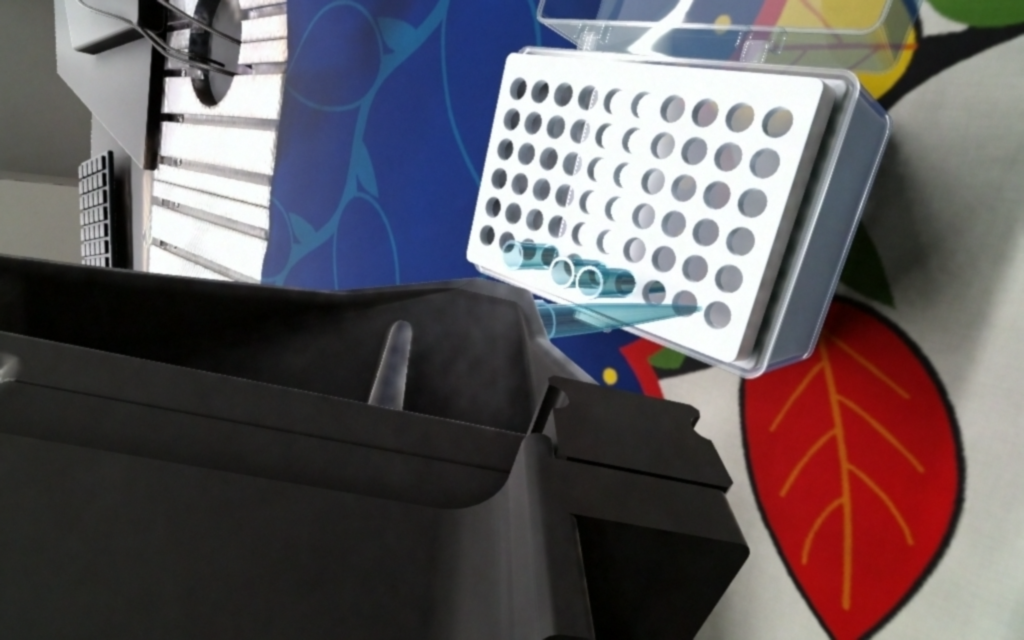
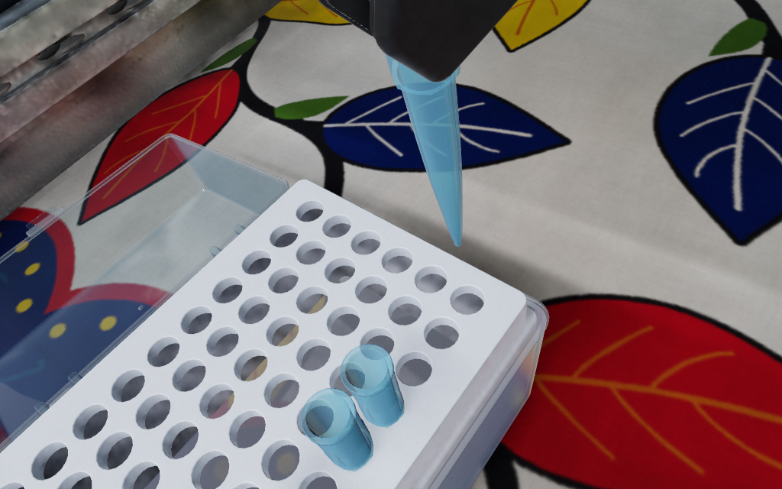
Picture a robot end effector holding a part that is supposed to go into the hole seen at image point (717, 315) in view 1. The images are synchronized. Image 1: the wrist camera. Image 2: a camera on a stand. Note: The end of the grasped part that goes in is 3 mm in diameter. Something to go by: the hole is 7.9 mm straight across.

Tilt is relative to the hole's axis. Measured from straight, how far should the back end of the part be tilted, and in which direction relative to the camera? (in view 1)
12.2°, toward the camera

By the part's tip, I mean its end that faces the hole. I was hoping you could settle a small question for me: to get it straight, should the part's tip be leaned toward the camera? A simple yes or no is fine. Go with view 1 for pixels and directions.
No

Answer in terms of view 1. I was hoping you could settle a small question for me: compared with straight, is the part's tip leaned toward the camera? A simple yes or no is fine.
Yes

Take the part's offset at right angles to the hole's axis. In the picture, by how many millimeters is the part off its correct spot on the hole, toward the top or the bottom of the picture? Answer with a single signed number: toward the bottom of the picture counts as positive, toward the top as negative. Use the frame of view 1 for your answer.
-2 mm

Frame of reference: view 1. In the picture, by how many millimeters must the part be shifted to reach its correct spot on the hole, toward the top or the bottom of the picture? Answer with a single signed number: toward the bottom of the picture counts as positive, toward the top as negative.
+2 mm

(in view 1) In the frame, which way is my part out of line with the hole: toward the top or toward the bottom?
top

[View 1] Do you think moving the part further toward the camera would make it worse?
Yes

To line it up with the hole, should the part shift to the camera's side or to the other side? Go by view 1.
the other side
